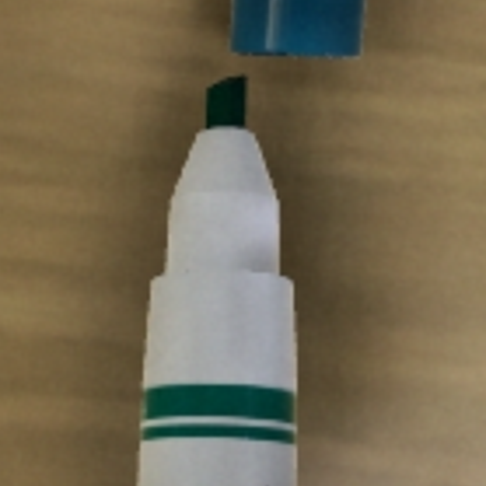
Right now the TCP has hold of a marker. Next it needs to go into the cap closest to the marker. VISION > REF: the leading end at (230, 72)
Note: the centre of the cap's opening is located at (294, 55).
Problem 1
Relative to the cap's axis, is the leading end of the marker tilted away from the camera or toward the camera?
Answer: Away
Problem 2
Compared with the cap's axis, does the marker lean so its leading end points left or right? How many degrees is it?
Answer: Left, 2 degrees
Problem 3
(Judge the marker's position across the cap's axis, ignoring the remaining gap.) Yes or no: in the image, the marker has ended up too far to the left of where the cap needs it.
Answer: Yes
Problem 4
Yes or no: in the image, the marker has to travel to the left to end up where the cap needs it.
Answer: No
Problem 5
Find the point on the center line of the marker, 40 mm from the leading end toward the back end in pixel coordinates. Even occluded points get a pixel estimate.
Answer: (221, 422)
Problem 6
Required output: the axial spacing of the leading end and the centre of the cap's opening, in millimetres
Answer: 2.1 mm
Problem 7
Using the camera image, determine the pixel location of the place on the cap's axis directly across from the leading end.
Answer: (293, 74)
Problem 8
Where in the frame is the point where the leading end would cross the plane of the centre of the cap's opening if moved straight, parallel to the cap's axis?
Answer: (231, 53)
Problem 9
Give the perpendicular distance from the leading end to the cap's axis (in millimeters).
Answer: 7.2 mm
